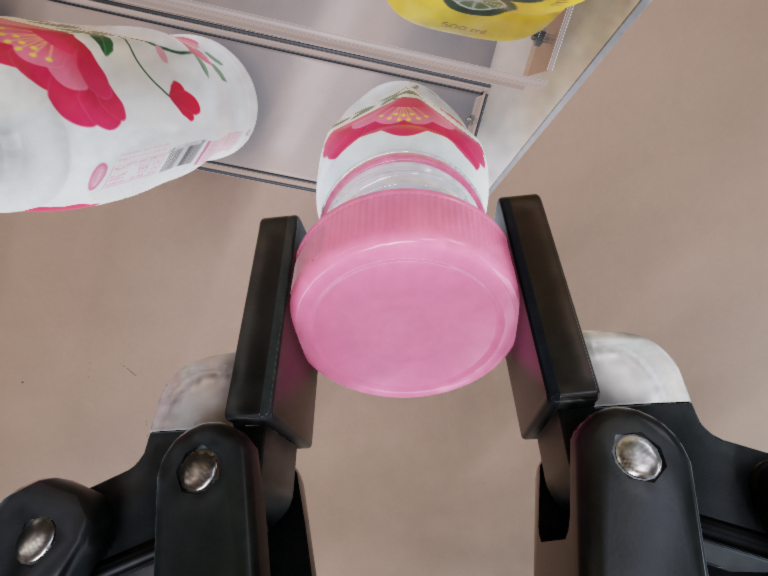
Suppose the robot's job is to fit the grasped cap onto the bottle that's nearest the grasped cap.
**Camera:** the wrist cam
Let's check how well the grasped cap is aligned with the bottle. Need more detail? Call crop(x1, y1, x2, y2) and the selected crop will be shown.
crop(280, 100, 600, 420)
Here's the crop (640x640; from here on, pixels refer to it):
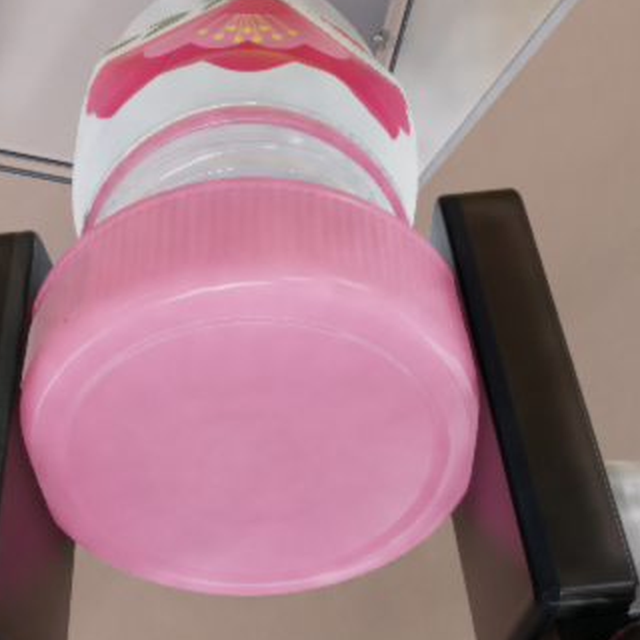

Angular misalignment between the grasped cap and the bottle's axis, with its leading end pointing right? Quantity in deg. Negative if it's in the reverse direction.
-1

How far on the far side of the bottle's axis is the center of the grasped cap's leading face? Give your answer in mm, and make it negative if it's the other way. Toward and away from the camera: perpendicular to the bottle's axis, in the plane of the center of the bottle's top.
-0.4

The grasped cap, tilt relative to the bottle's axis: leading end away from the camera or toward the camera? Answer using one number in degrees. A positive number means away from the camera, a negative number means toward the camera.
-15

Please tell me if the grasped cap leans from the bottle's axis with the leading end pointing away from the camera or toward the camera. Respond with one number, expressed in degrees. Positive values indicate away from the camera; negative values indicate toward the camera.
-15

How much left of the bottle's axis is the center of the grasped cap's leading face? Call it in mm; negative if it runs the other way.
+0.1

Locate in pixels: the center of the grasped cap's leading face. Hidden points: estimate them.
(246, 373)

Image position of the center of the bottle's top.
(246, 324)

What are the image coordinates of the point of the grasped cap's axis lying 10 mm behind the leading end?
(249, 451)

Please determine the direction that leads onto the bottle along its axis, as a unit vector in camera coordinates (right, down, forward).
[0.03, -0.45, 0.89]

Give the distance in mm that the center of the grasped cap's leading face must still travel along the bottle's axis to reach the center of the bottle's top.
12.6 mm

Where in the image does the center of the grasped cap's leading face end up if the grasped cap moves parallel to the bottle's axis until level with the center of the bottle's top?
(245, 321)
